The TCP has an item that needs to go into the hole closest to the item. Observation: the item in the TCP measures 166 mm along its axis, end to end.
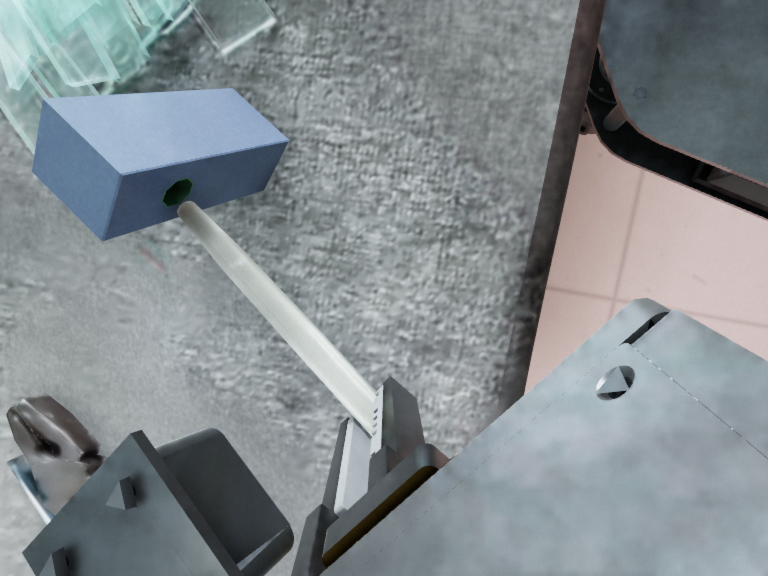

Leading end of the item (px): [184, 207]
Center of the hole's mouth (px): [177, 192]
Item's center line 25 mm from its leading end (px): [231, 257]
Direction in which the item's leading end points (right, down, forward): [-0.69, -0.71, 0.14]
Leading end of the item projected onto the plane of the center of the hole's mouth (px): [182, 205]
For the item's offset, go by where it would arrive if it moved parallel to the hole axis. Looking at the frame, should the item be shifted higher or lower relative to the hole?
Higher
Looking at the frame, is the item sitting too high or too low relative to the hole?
Too low
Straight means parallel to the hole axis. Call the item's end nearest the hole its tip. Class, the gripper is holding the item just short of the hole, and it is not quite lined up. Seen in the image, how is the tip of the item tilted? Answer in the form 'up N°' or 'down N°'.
up 3°
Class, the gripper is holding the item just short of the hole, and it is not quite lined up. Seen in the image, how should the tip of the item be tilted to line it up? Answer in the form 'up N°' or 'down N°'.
down 3°
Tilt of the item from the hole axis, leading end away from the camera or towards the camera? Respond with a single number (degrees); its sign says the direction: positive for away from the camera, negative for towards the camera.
2
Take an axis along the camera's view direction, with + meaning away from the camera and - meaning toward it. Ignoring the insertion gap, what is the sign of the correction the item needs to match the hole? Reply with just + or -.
-
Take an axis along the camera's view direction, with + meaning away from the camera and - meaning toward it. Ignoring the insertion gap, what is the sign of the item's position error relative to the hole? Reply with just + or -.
+
